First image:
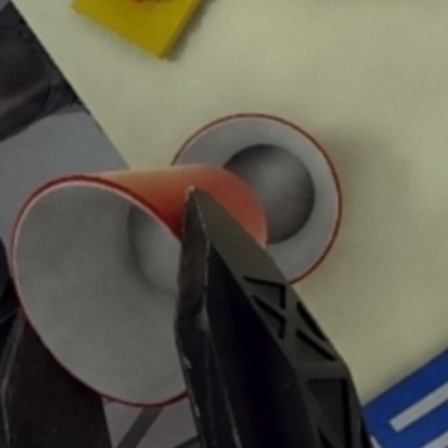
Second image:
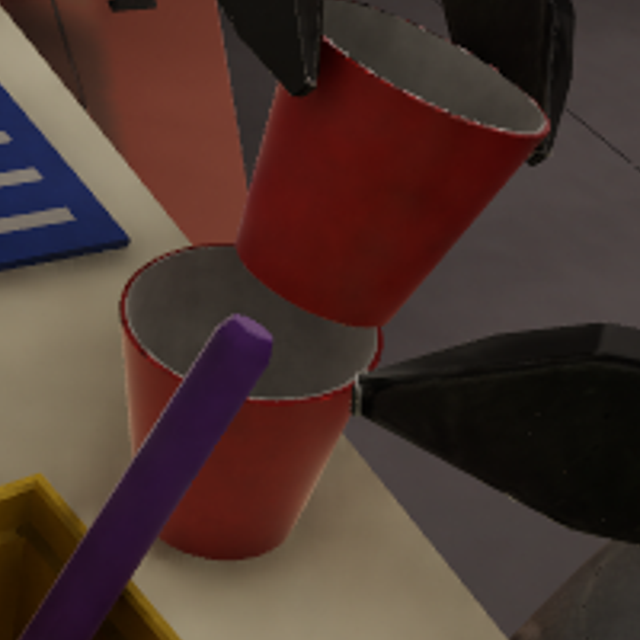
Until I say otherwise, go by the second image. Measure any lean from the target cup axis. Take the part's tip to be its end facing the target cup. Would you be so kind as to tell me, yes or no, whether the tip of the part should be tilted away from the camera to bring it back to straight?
Yes
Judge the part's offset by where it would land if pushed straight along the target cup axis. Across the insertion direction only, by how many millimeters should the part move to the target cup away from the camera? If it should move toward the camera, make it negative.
-4.5 mm
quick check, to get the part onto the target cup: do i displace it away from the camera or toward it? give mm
toward the camera, 4.5 mm
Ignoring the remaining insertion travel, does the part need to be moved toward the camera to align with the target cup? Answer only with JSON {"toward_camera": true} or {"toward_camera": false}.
{"toward_camera": true}
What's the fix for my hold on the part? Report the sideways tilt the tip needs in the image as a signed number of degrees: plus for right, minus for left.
15°
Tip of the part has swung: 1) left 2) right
1
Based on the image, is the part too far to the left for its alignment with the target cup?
No
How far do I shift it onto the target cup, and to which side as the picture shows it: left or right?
10.5 mm to the left
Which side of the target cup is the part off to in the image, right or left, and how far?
Right, 10.5 mm
